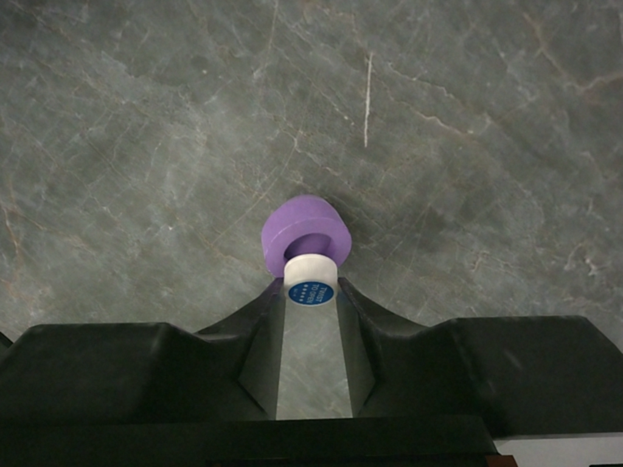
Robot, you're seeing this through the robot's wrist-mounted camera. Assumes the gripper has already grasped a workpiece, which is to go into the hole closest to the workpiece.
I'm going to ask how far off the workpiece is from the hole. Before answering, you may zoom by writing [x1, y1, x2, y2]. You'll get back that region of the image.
[260, 180, 380, 300]
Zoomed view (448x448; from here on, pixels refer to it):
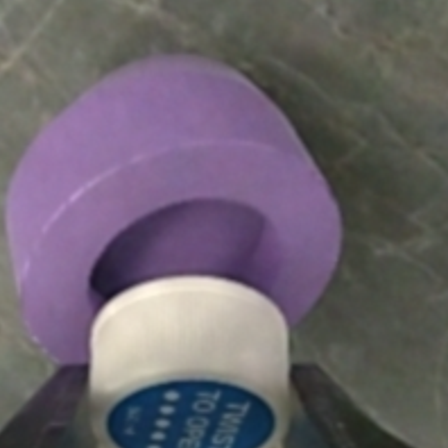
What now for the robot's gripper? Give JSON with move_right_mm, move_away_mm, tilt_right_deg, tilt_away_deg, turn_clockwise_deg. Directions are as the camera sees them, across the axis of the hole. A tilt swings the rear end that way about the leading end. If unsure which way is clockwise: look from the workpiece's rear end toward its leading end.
{"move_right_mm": 3.1, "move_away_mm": -3.8, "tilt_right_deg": 15, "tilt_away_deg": -2, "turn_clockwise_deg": 0}
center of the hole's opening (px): (187, 277)
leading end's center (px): (189, 338)
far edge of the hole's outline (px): (209, 338)
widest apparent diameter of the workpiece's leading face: 194 px
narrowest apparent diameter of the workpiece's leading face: 114 px
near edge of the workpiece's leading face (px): (165, 278)
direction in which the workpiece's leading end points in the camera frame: [-0.02, -0.72, 0.69]
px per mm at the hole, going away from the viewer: 4.2
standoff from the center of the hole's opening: 8.7 mm
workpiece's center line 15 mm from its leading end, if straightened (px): (216, 413)
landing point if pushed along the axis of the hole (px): (175, 299)
